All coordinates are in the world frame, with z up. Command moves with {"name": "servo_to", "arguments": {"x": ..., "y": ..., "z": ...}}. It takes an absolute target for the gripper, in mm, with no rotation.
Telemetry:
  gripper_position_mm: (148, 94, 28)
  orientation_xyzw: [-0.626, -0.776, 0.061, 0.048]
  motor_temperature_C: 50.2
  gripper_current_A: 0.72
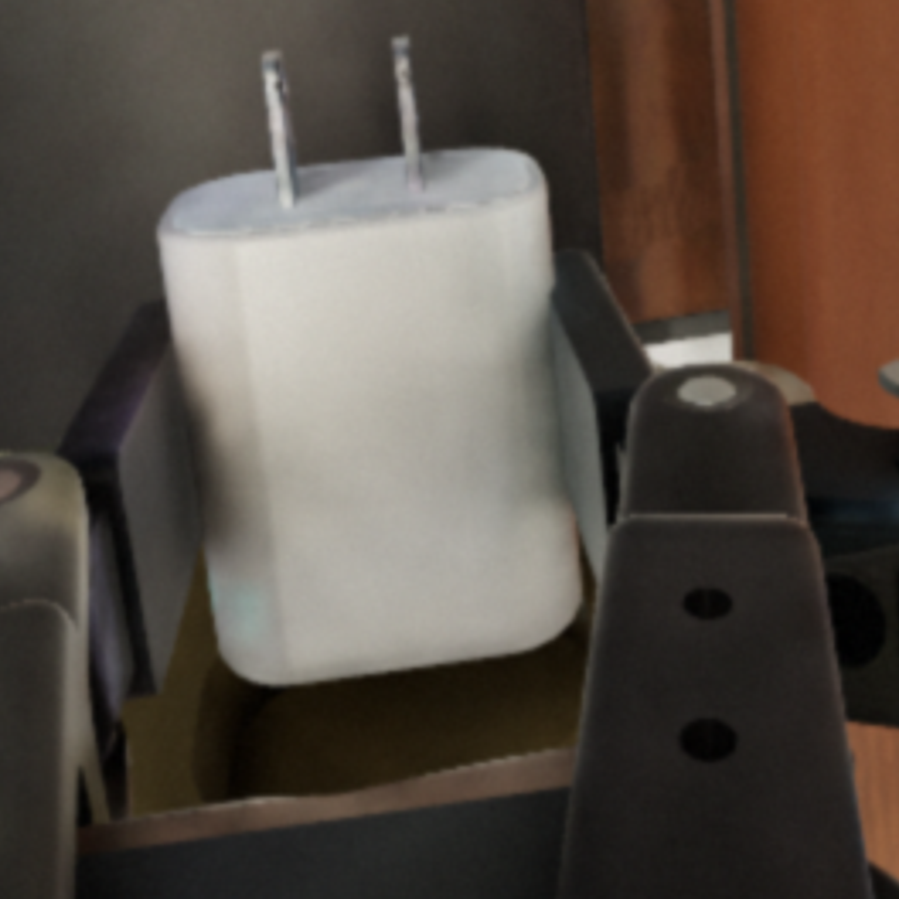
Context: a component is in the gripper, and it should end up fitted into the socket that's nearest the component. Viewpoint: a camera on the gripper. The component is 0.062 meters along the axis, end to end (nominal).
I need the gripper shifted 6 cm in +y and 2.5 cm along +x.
{"name": "servo_to", "arguments": {"x": 173, "y": 154, "z": 28}}
